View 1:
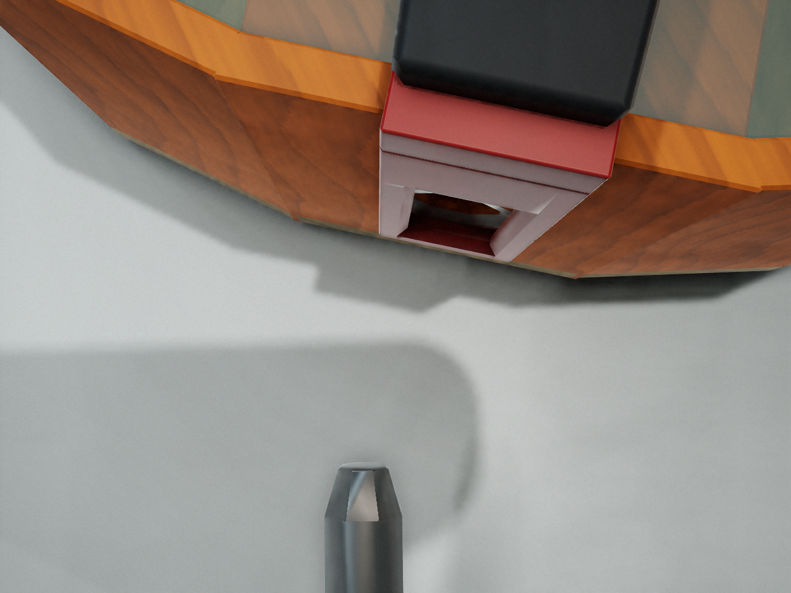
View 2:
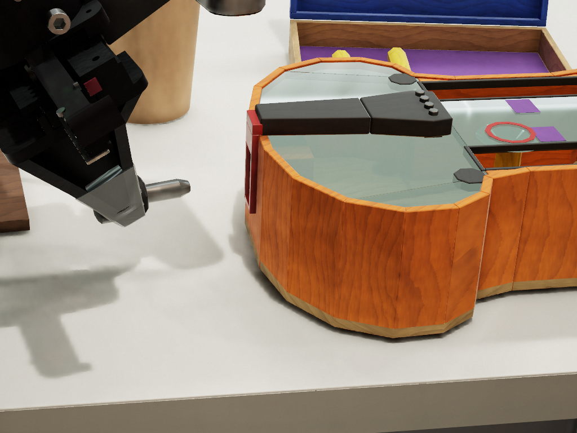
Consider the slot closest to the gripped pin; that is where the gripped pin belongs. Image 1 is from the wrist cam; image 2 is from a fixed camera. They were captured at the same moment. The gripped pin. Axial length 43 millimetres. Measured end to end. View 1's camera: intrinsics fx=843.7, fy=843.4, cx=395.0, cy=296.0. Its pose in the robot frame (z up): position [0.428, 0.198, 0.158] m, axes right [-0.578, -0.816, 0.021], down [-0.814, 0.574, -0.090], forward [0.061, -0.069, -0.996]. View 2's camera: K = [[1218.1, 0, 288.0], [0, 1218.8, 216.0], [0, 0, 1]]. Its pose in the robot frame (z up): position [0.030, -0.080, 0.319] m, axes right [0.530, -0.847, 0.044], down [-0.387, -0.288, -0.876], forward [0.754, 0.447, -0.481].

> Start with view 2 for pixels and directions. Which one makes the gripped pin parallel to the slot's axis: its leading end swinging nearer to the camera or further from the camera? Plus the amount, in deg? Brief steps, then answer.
If it were straight, the gripped pin would be seen about 84° from end-on
It's seen about 74° from end-on
Its rear end leans 84 - 74 = 10° nearer to the camera, so its leading end points further from the camera
So: Nearer, 10°

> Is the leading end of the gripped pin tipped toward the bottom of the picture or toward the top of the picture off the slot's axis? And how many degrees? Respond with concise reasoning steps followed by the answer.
Leading end at (188, 186)
20 mm back along its center line: (145, 194)
If it were straight, that would be at (143, 188)
The difference has a component of 5.6 px toward the bottom of the picture
At about 2.27 px/mm, that's 5.6 / 2.27 = 2.5 mm
Its rear end leans asin(2.5 / 20) = 7° that way, so its leading end points toward the top of the picture
So: Up, 7°

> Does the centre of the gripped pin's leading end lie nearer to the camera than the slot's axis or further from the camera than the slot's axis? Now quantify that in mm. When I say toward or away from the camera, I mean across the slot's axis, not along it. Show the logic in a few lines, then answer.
View 2: leading end at (188, 186), slot at (247, 174)
View 1: leading end at (363, 465), slot at (456, 225)
Let g be the gap along the axis, d the offset away from view 2's camera, and s the offset downward in view 2
s ≈ 3.9 mm
In view 2 it looks 26.5 mm out along the axis: 0.99 g + 0.16 d = 26.5
In view 1 it looks -4.7 mm across the axis (right is positive): -0.91 d + 0.41 s = -4.7
Solving: g = 25.6 mm, d = 6.9 mm
So: Further, 6.9 mm
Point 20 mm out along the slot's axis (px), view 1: (417, 423)
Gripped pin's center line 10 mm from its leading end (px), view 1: (364, 561)
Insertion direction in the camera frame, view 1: [0.20, -0.98, 0.09]
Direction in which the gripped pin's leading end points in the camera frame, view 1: [-0.02, -1.00, 0.06]
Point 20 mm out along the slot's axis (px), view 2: (203, 176)
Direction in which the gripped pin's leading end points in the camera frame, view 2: [0.92, -0.19, 0.35]
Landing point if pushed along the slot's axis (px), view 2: (245, 183)
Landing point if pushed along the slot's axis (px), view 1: (410, 227)

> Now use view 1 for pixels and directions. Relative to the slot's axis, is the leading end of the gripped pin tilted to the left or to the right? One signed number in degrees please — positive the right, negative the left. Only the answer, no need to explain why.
-12

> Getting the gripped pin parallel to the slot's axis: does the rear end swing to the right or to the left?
Left
